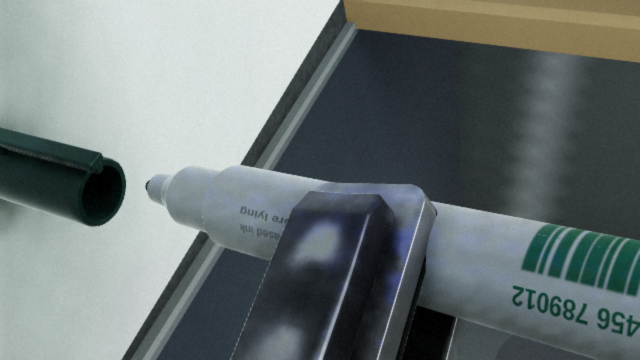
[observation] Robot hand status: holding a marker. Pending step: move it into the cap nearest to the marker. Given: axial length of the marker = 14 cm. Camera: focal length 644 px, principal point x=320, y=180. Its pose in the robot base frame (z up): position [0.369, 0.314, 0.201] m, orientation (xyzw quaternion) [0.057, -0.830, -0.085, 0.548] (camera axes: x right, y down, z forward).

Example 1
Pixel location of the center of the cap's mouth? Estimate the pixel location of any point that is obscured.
x=102, y=192
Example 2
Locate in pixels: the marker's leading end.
x=149, y=185
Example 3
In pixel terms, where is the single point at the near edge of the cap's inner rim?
x=83, y=187
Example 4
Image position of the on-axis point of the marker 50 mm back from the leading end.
x=306, y=223
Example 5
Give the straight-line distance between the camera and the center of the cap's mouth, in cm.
16.8 cm
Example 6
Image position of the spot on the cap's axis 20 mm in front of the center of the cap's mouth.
x=168, y=210
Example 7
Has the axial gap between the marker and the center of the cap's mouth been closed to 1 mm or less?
no
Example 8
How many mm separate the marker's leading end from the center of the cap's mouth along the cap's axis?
13 mm
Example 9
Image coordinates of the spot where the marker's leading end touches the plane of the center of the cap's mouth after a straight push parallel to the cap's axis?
x=106, y=174
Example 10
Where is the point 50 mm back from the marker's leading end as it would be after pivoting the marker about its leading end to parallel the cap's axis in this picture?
x=339, y=235
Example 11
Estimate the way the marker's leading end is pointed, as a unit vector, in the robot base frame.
[-0.28, 0.06, -0.96]
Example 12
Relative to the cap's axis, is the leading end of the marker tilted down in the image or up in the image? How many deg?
0°
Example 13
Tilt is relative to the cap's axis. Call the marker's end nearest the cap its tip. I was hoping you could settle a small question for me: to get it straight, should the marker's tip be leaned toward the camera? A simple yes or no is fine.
Yes
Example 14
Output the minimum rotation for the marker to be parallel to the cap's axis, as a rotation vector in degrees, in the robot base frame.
[-3, -16, 0]
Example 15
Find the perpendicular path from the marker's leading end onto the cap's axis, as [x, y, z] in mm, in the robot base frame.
[0.3, 4.6, 0.0]
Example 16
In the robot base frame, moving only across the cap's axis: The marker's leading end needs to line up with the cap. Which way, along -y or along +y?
+y
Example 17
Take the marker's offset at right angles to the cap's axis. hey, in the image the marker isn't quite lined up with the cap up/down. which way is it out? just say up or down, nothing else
up
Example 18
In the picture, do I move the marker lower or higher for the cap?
Move it lower in the picture.
